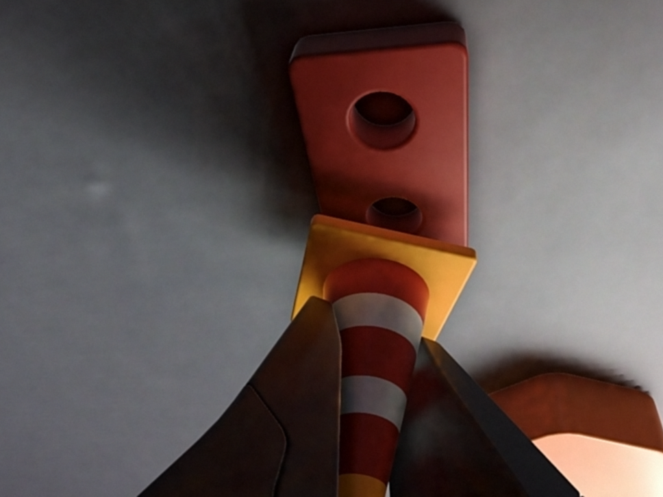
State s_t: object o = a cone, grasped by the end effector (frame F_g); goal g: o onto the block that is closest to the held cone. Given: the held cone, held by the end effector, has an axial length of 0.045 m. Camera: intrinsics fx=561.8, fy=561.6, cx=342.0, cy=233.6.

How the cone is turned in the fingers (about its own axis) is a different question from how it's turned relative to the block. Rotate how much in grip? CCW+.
-13°
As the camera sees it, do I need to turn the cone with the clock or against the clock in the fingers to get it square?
with
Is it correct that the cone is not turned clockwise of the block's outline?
No
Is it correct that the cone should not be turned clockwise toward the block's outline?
Yes
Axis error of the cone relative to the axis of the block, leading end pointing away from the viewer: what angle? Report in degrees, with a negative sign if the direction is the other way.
1
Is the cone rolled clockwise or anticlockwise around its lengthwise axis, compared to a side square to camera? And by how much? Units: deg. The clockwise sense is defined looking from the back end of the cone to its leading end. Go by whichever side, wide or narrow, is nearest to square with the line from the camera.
Clockwise, 10°
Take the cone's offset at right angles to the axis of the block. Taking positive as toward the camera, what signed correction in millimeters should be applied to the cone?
+21 mm
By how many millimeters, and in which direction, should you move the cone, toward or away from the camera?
21 mm toward the camera
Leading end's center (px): (376, 284)
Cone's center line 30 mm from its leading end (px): (362, 439)
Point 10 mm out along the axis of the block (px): (385, 215)
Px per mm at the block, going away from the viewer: 4.9
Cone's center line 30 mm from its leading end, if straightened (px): (363, 441)
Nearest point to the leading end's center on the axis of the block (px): (387, 195)
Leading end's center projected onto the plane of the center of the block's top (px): (378, 263)
